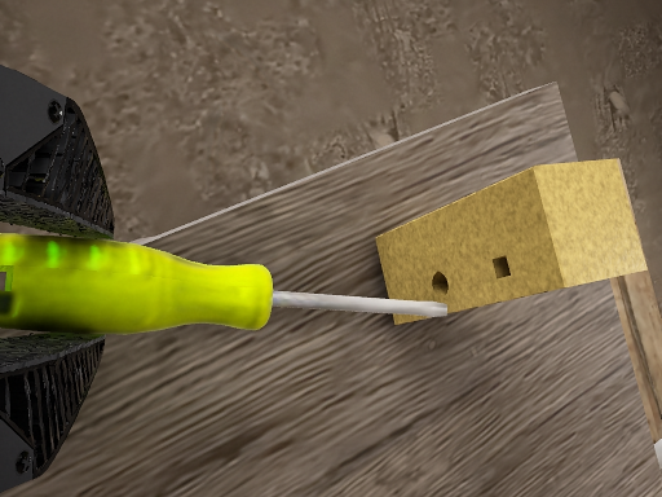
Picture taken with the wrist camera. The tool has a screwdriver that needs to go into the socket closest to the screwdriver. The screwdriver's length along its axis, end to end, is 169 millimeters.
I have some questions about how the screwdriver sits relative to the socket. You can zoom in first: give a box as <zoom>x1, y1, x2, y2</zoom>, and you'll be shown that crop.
<zoom>380, 260, 510, 390</zoom>
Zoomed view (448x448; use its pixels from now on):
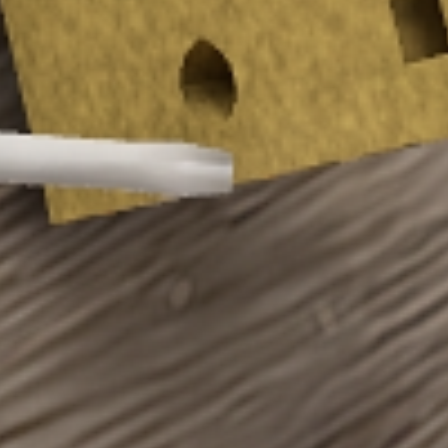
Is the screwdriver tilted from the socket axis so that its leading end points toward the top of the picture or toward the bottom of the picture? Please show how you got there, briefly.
Leading end at (229, 172)
20 mm back along its center line: (78, 162)
If it were straight, that would be at (80, 205)
The difference has a component of 41.9 px toward the top of the picture
At about 9.68 px/mm, that's 41.9 / 9.68 = 4.3 mm
Its rear end leans asin(4.3 / 20) = 12° that way, so its leading end points toward the bottom of the picture
Answer: Down
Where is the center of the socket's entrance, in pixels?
(207, 85)
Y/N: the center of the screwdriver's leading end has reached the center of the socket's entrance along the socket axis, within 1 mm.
Yes
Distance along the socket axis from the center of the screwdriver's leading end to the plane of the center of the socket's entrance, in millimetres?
0.5 mm
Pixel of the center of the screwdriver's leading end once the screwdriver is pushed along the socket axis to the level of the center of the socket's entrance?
(233, 172)
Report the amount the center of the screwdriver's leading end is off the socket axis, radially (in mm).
9.8
